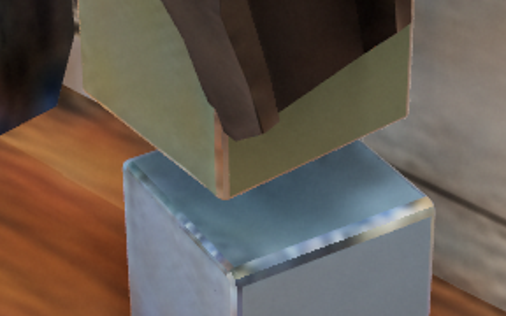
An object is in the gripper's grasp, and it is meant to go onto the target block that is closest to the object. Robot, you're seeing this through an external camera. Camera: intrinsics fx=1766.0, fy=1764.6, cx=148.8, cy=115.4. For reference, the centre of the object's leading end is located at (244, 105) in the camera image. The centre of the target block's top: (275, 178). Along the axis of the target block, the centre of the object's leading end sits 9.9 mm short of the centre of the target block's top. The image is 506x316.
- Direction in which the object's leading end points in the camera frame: [0.04, 0.83, 0.55]
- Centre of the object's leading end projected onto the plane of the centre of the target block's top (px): (245, 170)
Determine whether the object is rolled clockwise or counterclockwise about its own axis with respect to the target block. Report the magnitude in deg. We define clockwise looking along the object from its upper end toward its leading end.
Counterclockwise, 7°
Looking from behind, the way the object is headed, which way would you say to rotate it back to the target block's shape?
Clockwise.
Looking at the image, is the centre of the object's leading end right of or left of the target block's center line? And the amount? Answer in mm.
Left, 3.7 mm
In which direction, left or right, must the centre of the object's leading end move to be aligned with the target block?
Right
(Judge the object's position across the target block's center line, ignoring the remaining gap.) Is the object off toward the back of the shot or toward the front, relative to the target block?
Toward the back
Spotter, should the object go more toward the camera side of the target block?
Yes
